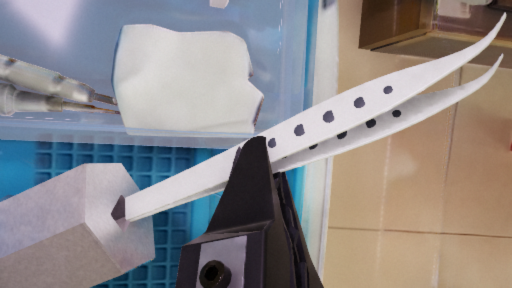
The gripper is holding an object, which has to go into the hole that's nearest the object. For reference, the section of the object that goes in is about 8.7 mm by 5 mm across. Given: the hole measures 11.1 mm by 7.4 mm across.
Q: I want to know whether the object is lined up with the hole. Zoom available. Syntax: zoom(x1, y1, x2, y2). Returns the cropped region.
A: zoom(80, 150, 200, 270)
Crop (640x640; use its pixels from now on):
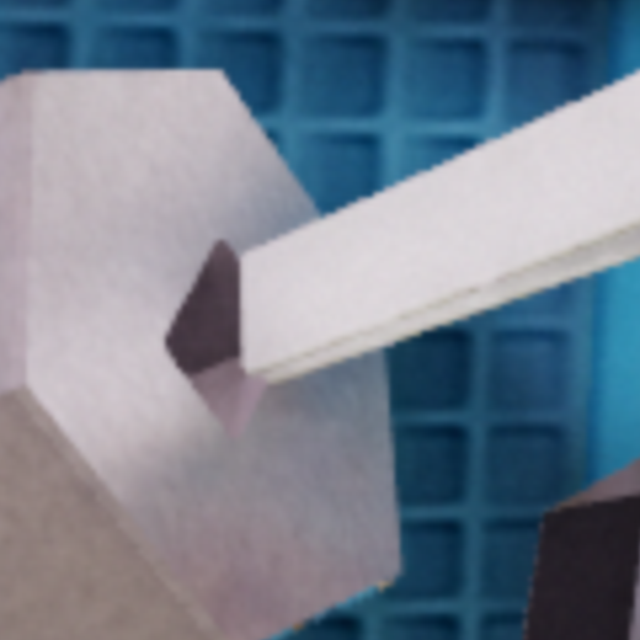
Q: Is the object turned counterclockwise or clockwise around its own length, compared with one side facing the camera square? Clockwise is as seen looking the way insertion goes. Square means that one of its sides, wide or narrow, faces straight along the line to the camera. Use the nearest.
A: Clockwise
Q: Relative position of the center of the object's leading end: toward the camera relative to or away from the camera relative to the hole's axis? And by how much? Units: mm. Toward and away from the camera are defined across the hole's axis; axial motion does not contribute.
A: 0.0 mm
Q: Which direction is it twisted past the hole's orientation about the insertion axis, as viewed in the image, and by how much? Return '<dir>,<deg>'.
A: counterclockwise,33
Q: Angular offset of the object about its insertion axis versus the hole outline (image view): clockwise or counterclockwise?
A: counterclockwise
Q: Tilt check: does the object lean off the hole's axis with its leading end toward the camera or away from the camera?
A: Away
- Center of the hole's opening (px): [228, 336]
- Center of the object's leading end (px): [258, 318]
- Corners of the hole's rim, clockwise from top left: [220, 233], [290, 330], [237, 446], [160, 344]
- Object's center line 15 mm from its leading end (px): [482, 228]
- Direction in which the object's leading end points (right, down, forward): [-0.89, 0.37, 0.27]
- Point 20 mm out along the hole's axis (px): [536, 205]
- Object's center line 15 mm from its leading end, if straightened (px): [489, 220]
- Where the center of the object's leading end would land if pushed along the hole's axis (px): [226, 332]
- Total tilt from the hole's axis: 5°
